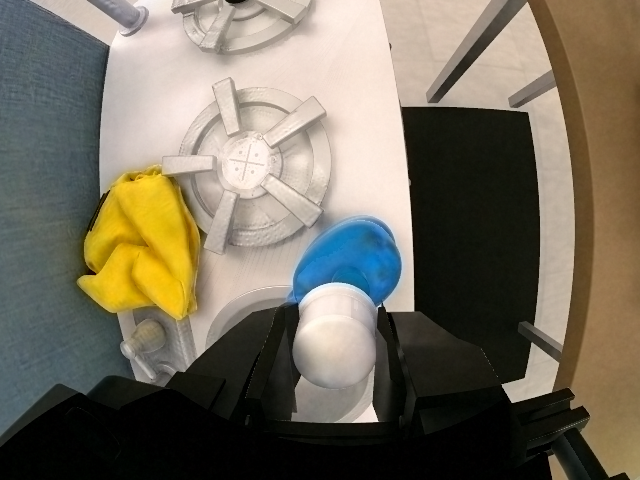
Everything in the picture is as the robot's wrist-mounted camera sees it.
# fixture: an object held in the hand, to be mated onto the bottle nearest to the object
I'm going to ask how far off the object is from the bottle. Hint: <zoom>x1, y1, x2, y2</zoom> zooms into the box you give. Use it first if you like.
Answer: <zoom>310, 260, 440, 390</zoom>
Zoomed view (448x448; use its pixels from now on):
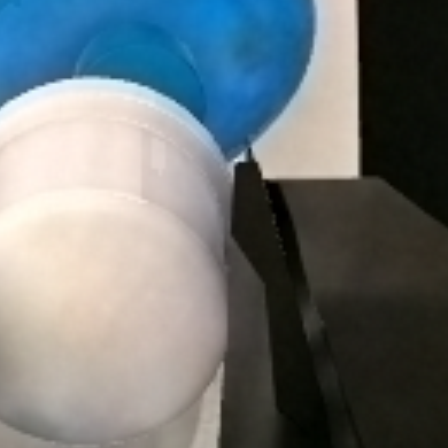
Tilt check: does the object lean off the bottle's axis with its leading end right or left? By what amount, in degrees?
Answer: 0°
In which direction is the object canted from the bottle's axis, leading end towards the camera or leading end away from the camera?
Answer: away
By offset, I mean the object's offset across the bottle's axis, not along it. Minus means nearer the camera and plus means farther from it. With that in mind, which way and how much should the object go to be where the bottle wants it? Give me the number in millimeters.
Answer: -2 mm
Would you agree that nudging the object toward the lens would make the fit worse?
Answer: No
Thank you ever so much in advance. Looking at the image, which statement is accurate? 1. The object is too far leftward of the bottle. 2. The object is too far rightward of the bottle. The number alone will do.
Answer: 1
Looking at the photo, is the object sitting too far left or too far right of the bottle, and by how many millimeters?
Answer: Too far left, 5 mm
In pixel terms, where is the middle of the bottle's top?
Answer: (138, 109)
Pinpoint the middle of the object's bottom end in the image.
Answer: (92, 214)
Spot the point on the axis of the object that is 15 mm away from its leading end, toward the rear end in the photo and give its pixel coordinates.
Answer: (87, 281)
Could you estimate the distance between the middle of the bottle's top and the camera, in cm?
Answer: 11.4 cm
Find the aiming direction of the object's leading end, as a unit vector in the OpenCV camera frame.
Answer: [0.08, -0.06, 0.99]
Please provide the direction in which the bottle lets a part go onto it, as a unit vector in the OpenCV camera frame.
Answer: [0.08, -0.10, 0.99]
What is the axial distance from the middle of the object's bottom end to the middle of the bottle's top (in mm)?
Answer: 26
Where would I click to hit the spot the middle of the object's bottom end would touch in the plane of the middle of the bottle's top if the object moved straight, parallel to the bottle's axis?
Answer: (97, 130)
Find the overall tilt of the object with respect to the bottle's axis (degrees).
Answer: 2
